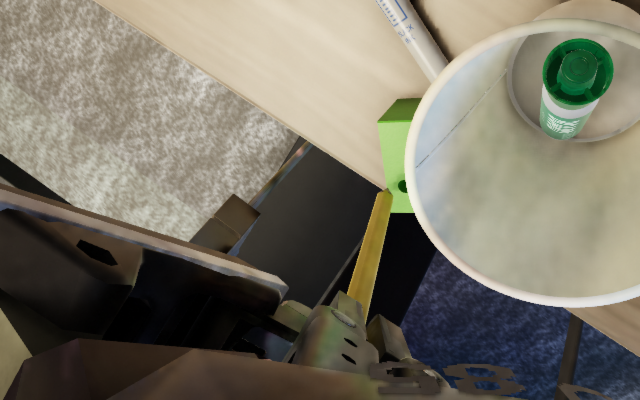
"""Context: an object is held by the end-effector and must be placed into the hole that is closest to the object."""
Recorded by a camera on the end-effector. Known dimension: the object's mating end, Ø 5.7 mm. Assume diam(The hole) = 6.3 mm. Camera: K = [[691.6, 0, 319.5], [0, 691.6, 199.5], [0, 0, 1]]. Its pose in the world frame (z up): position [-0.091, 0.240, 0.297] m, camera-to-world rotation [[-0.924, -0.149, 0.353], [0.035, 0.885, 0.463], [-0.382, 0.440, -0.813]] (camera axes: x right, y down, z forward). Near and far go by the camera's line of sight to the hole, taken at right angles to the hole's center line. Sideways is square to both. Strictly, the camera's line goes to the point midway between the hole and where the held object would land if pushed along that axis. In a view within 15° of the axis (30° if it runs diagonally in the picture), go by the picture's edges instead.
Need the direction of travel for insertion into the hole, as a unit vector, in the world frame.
[0.00, 0.00, -1.00]
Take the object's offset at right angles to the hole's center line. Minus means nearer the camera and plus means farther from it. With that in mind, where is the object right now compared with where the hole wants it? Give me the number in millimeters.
+5.3 mm
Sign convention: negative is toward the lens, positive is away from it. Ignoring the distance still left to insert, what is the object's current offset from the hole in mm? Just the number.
5.3
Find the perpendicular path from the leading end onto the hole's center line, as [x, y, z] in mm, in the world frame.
[-7.6, -1.8, 0.0]
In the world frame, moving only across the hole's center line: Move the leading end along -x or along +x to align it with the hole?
-x
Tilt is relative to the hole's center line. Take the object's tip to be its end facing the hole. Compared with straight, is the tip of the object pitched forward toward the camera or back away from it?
The tip is pitched back away from the camera.
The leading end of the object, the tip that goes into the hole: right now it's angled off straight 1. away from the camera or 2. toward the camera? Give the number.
1
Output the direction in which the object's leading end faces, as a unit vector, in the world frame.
[0.22, 0.19, -0.96]
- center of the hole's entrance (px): (404, 186)
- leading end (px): (387, 188)
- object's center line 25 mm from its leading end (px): (383, 204)
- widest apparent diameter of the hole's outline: 14 px
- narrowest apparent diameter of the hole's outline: 12 px
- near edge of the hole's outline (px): (408, 181)
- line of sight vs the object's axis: 16 degrees
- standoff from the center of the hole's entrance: 0.9 mm
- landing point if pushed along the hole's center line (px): (388, 187)
